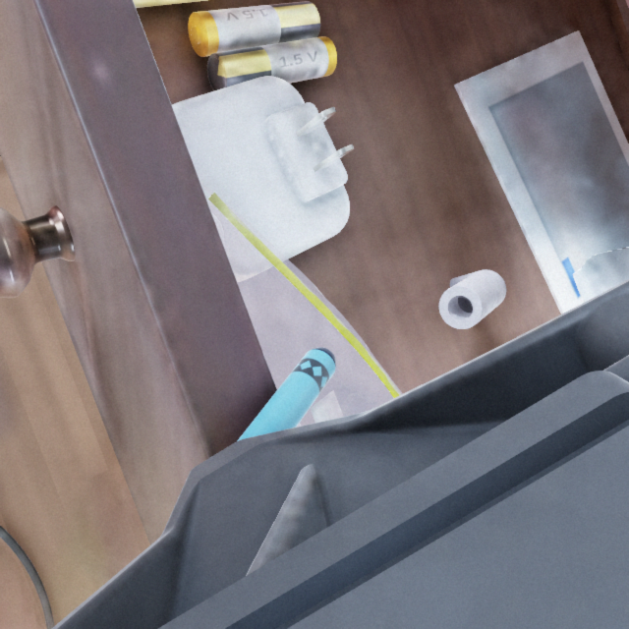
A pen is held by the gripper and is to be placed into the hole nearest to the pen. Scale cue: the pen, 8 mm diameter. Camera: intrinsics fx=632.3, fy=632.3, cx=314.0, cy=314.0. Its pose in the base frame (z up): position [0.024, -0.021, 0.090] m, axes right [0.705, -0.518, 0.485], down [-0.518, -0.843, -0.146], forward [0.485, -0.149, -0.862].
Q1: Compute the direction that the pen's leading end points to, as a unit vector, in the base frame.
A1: [0.93, 0.11, -0.34]
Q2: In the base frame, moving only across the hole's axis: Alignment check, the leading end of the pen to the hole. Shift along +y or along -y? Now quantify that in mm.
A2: -y, 8.9 mm
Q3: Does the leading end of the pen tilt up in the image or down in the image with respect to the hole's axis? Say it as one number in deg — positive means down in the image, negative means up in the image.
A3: -18.7
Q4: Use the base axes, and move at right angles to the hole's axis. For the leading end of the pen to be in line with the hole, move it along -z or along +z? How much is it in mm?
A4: +z, 2.2 mm
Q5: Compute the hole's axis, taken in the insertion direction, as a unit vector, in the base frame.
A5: [0.87, -0.19, -0.45]
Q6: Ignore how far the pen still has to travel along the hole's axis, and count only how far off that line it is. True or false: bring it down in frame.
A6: True
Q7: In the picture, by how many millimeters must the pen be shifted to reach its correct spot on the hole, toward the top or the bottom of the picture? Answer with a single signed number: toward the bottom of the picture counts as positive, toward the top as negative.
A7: +7.1 mm
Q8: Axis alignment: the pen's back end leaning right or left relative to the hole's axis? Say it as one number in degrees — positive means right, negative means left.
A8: 1.8
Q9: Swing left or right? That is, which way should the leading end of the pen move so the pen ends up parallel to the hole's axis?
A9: Right
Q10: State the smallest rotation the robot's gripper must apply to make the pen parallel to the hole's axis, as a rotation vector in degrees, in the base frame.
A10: [-7, 8, -16]
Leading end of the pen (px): [325, 356]
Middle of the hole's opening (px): [460, 307]
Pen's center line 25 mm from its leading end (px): [273, 425]
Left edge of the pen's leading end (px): [312, 354]
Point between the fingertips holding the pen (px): [233, 475]
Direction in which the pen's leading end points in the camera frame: [0.44, -0.53, 0.73]
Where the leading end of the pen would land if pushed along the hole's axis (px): [445, 286]
